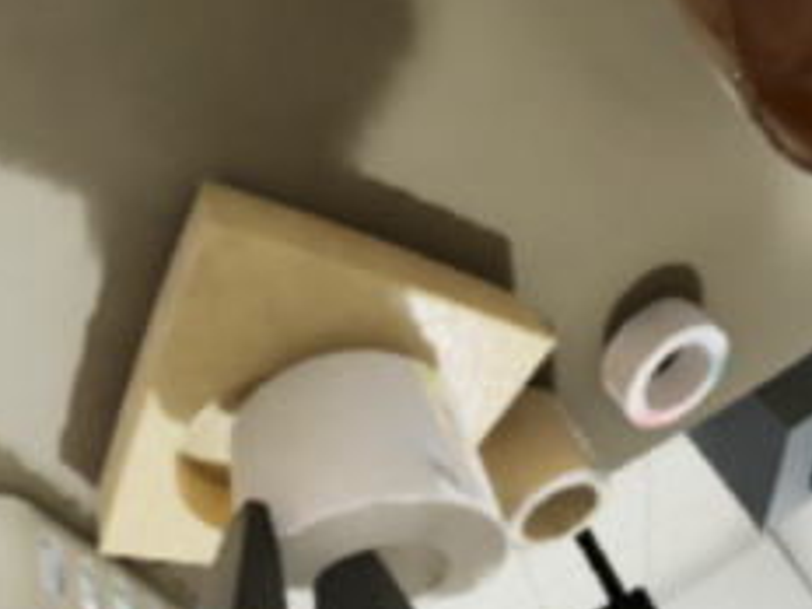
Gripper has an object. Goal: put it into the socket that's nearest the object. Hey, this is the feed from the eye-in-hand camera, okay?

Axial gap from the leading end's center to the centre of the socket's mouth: 3.4 mm
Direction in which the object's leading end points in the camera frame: [-0.19, -0.74, 0.65]
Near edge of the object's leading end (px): (322, 355)
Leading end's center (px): (346, 440)
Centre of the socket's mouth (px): (293, 464)

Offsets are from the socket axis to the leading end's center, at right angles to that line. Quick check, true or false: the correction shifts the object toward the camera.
False

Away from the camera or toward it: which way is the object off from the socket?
toward
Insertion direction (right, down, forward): [-0.29, -0.68, 0.67]

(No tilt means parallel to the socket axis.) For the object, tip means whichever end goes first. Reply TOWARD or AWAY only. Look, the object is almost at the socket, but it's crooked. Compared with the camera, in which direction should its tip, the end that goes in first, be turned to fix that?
AWAY

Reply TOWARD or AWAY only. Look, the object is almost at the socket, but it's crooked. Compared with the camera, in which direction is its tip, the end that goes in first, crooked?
TOWARD
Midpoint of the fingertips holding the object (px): (283, 522)
